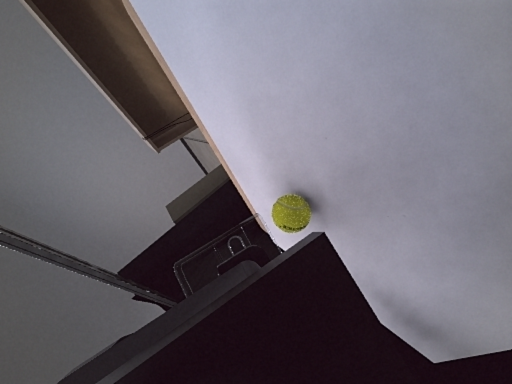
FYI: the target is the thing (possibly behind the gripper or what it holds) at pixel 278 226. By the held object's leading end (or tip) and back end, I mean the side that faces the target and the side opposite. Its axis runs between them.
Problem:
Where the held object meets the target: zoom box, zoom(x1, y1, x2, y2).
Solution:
zoom(200, 170, 400, 370)
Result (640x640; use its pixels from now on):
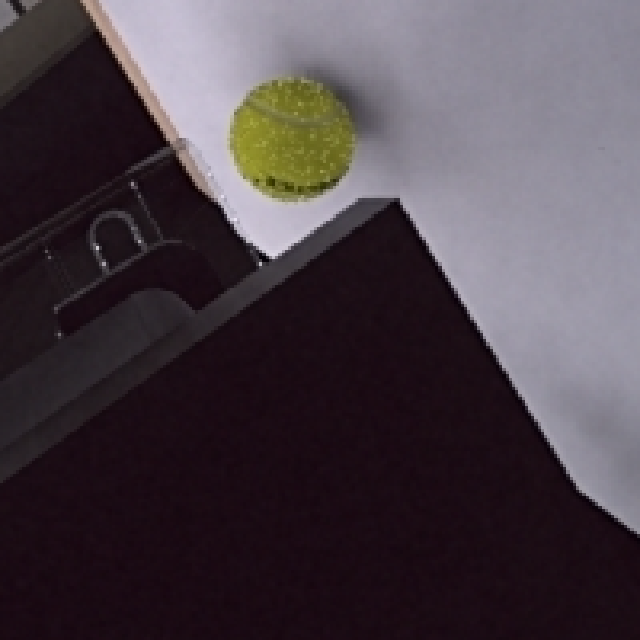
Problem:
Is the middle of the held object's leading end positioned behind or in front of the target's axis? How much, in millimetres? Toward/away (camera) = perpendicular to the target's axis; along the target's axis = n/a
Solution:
Hard to tell from this view: probably between 20.0 mm in front and 5.0 mm behind. A closer look or another angle would help.
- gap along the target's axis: 47.4 mm
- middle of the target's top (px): [252, 180]
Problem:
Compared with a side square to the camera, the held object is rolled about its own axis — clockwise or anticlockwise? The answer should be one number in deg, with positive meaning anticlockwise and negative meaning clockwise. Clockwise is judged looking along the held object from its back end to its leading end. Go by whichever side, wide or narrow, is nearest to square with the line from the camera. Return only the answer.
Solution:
-11
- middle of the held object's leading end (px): [190, 249]
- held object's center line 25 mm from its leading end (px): [145, 278]
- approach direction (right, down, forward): [0.69, -0.64, 0.33]
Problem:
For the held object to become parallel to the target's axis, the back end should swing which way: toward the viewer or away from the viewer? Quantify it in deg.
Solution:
0°
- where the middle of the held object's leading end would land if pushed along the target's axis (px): [253, 179]
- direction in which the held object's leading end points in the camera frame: [0.85, -0.46, 0.26]
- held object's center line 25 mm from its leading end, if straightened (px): [154, 290]
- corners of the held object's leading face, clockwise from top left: [125, 170], [189, 132], [404, 510], [191, 289]
